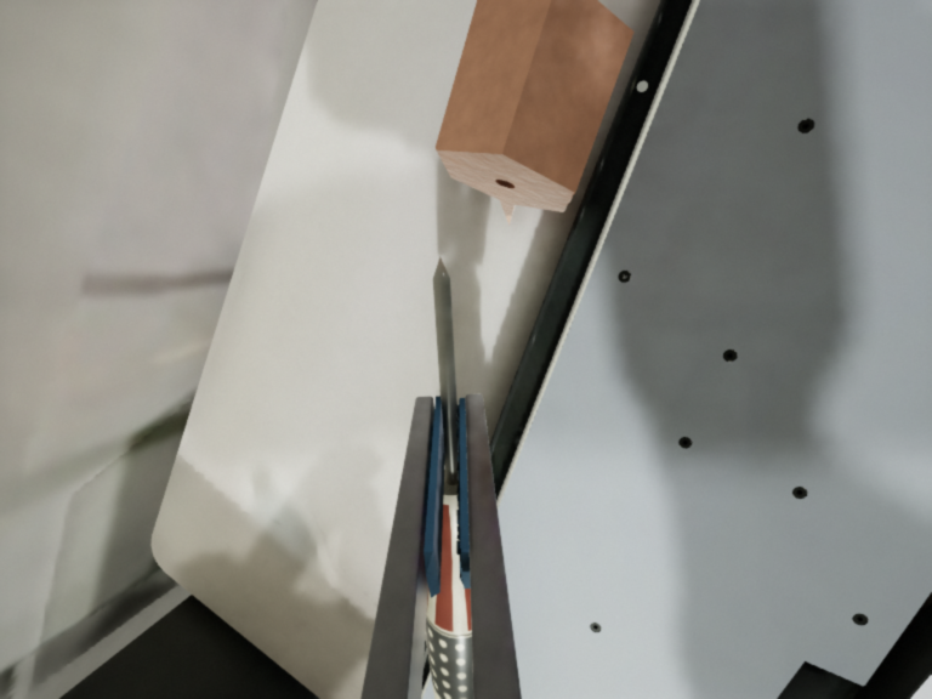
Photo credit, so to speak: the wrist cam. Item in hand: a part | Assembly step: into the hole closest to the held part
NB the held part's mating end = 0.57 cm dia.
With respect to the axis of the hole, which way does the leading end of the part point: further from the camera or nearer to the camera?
Nearer

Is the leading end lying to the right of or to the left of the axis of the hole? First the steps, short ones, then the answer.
Leading end at x=440, y=255, hole at x=505, y=184
Gap along the axis ≈ 27.3 mm
Pushed straight in, it lands at x=467, y=165
Its miss has a component of 41.4 px to the left
Scale that way ≈ 3.3 px/mm
Offset = 41.4 / 3.3 = 12.5 mm
Answer: Left

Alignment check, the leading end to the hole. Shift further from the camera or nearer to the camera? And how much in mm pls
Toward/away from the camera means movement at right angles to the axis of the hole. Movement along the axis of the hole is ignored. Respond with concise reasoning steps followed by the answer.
Leading end at x=440, y=255, hole at x=505, y=184
Gap along the axis ≈ 27.3 mm
Pushed straight in, it lands at x=467, y=165
Its miss has a component of 4.0 px nearer to the camera
Scale that way ≈ 0.97 px/mm
Offset = 4.0 / 0.97 = 4.1 mm
Answer: Further, 4.1 mm
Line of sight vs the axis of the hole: 75°
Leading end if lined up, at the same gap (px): x=477, y=269
